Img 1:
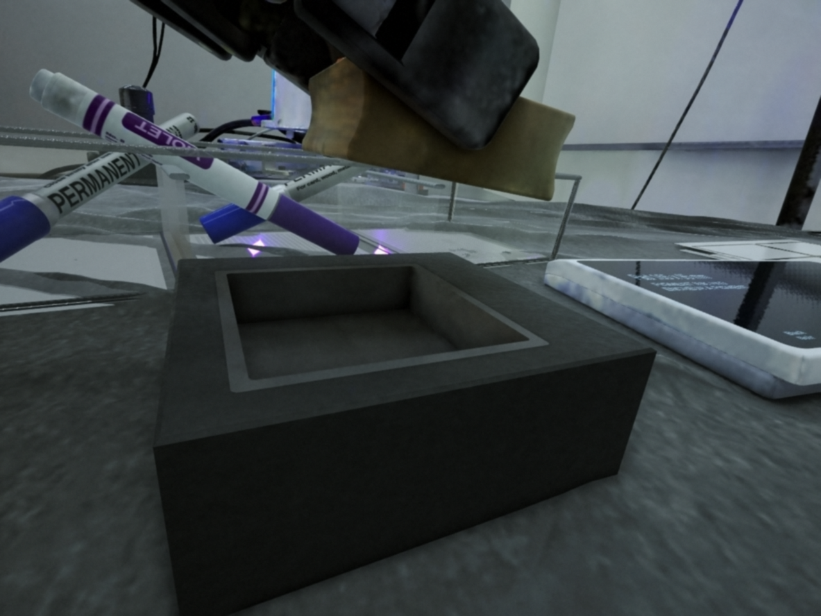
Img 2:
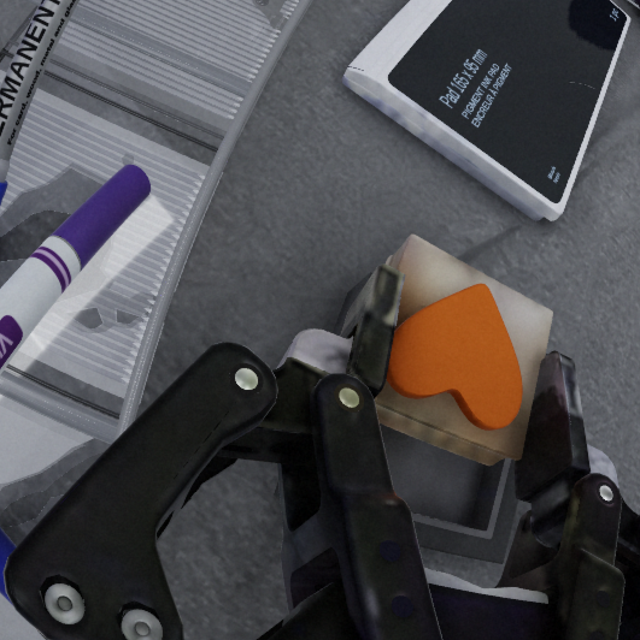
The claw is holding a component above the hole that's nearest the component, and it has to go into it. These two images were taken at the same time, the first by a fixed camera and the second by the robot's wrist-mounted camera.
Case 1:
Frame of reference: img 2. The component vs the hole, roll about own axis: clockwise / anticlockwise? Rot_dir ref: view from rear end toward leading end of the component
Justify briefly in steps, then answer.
Across its leading end, its midline runs from [359, 324] to [505, 394]
Matched to the hole, that would run from [358, 328] to [506, 391]
So it's rolled about 3° clockwise
Answer: Clockwise

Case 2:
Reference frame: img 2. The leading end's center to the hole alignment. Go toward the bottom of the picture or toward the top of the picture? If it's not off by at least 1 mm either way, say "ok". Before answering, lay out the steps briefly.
Leading end at [435, 362], hole at [438, 445]
Gap along the axis ≈ 26.1 mm
Pushed straight in, it lands at [404, 372]
Its miss has a component of 76.9 px toward the top of the picture
Scale that way ≈ 2.94 px/mm
Offset = 76.9 / 2.94 = 26.2 mm
Answer: Down

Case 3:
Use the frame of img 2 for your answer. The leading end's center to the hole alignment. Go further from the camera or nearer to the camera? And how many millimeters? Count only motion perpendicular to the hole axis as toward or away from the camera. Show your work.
Img 2: leading end at [435, 362], hole at [438, 445]
Img 1: leading end at [413, 173], hole at [360, 302]
Let g be the gap along the axis, d the offset away from img 2's camera, and s the offset downward in img 2
s ≈ -26.2 mm
In img 2 it looks -1.1 mm out along the axis: 0.41 g + 0.9 d + 0.16 s = -1.1
In img 1 it looks 33.1 mm out along the axis: 0.94 g - 0.24 d - 0.25 s = 33.1
Solving: g = 26.1 mm, d = -8.4 mm
Answer: 8.4 mm further

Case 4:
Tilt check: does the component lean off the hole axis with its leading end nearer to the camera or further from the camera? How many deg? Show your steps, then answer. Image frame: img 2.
Leading end at [435, 362]
20 mm back along its center line: [469, 345]
If it were straight, that would be at [467, 352]
The difference has a component of 3.9 px further from the camera
At about 3.37 px/mm, that's 3.9 / 3.37 = 1.2 mm
Its rear end leans asin(1.2 / 20) = 3° that way, so its leading end points nearer to the camera
Answer: 3 degrees nearer
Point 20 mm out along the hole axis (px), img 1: [364, 208]
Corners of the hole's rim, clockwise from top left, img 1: [226, 273], [412, 266], [531, 340], [249, 380]
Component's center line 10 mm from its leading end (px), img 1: [421, 131]
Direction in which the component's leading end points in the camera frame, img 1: [-0.19, 0.93, 0.30]
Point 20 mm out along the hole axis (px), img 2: [465, 445]
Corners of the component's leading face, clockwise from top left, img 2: [387, 257], [520, 328], [489, 466], [329, 401]
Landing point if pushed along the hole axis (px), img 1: [405, 273]

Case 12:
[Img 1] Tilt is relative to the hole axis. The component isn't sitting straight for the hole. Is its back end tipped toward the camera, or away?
Away

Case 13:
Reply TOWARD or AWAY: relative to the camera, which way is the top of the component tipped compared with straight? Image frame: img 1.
AWAY

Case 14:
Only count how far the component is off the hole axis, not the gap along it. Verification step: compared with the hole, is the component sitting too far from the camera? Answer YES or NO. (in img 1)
YES

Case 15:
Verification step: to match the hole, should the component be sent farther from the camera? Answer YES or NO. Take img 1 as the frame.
NO
